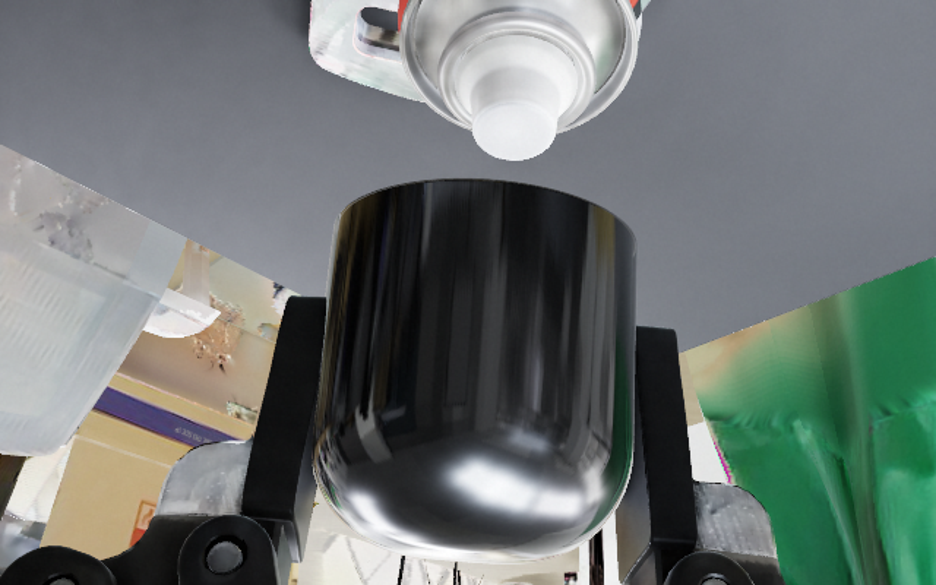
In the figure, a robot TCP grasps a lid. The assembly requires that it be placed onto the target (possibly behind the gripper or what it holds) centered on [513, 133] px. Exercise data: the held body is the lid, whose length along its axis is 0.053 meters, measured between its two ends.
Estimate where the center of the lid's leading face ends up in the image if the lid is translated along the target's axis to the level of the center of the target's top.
(492, 130)
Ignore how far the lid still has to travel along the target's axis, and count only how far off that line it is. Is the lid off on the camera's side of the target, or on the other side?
the camera's side
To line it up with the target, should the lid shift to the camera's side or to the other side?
the other side
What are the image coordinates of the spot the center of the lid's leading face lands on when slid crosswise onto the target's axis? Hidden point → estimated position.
(508, 249)
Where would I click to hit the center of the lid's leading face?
(484, 246)
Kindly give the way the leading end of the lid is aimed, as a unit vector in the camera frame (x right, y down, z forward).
[0.07, -0.94, 0.32]
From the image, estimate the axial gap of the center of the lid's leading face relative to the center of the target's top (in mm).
28.4 mm
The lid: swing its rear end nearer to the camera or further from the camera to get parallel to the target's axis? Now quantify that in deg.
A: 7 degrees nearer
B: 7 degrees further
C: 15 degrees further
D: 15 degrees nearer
D
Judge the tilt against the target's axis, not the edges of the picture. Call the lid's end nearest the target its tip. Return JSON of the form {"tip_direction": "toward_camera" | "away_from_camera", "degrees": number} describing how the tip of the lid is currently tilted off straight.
{"tip_direction": "toward_camera", "degrees": 15}
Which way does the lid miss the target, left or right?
left
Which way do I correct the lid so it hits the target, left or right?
right
